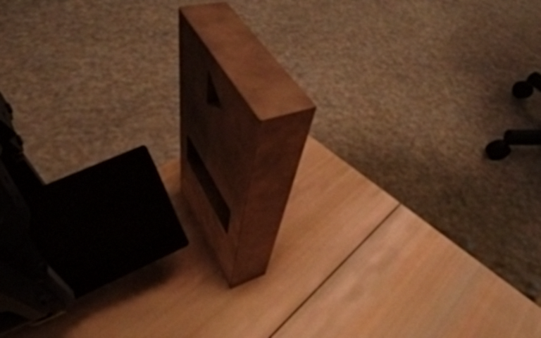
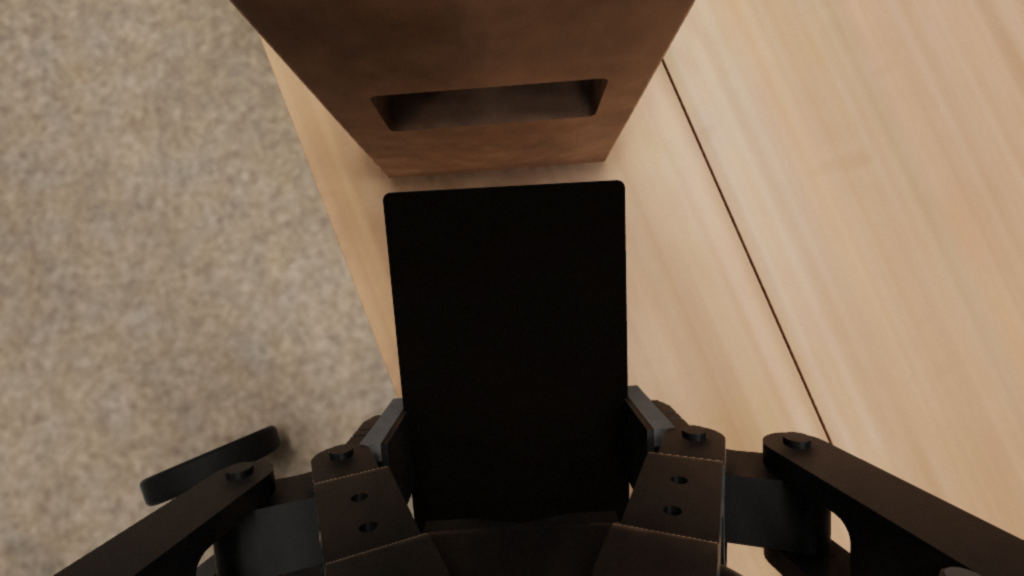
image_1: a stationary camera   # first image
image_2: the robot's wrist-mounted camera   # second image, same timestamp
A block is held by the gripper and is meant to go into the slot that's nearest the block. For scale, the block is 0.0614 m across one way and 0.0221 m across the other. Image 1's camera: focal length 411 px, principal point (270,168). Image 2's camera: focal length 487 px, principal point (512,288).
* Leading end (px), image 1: (166,192)
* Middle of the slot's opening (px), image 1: (206,182)
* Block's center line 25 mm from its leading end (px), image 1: (123,211)
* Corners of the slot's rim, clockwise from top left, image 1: (187,133), (230,211), (227,235), (186,159)
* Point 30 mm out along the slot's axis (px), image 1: (156,198)
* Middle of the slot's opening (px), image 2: (491,107)
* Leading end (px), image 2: (503,187)
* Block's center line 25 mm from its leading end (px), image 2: (508,278)
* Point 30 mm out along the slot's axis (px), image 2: (498,211)
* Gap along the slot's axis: 24.7 mm
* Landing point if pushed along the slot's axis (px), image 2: (496,99)
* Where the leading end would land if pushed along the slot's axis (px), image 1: (208,180)
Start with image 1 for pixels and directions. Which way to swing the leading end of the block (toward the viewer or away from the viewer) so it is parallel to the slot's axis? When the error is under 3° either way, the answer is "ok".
Away
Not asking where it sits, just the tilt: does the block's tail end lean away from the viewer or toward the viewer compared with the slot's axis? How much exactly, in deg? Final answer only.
Away, 12°
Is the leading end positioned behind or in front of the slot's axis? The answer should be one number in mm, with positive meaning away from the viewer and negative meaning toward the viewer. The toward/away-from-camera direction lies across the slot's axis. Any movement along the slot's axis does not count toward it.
-4.9
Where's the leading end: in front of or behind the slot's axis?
In front
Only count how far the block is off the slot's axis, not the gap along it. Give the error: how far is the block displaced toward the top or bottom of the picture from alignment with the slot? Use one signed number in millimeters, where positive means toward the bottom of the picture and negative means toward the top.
-1.3 mm
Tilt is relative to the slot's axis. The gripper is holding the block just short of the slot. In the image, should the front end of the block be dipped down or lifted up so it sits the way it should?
down
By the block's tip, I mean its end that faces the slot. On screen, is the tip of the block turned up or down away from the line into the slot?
up
